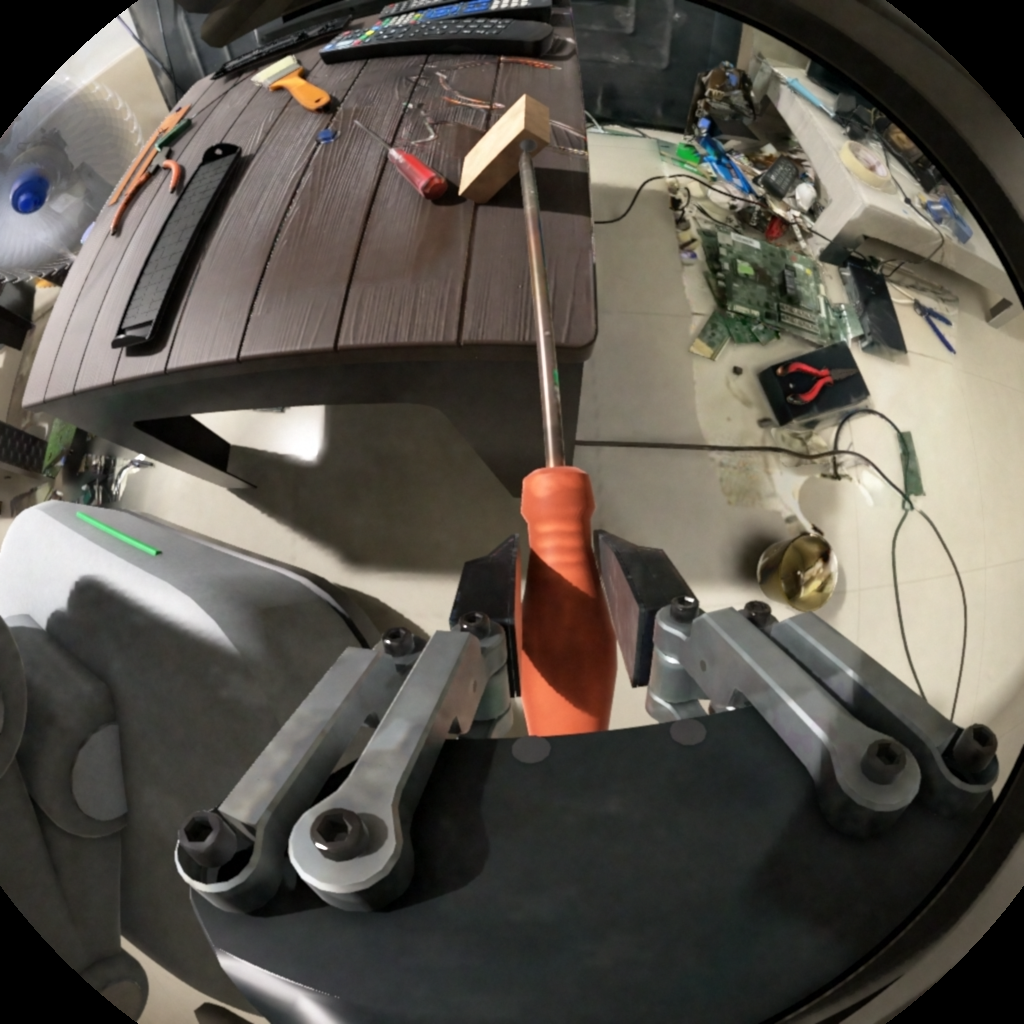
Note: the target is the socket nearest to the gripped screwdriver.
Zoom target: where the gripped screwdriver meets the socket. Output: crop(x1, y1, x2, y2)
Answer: crop(470, 100, 570, 200)
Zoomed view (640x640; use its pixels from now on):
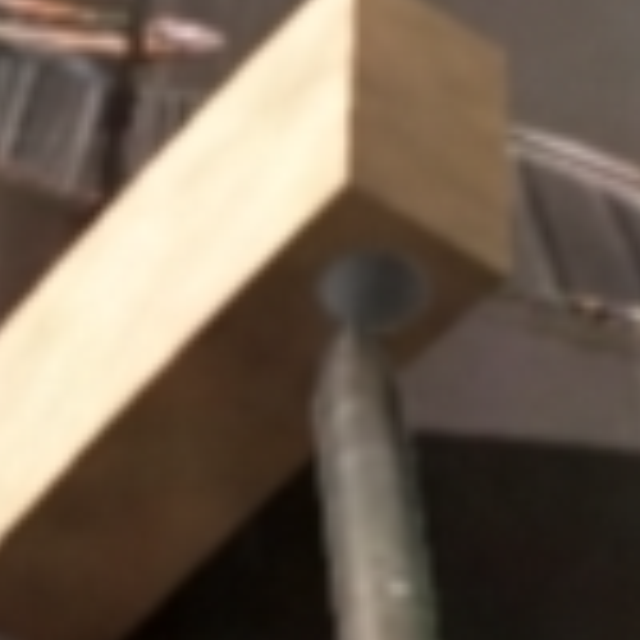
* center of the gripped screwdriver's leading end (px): [348, 318]
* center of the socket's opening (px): [372, 290]
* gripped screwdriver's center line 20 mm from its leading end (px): [372, 500]
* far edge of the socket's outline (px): [371, 326]
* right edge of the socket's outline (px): [423, 292]
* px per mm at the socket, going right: 15.1
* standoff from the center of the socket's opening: 0.3 cm
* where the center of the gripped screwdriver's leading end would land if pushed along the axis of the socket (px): [349, 295]
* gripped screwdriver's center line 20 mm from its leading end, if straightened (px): [341, 490]

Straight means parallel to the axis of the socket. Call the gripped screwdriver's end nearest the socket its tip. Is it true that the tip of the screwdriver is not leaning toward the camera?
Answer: No

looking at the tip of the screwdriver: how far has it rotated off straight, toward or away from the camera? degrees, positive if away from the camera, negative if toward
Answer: -2°

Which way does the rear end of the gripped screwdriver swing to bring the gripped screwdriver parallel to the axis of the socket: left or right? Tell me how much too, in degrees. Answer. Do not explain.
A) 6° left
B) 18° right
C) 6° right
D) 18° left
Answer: A

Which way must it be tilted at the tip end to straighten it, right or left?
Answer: right
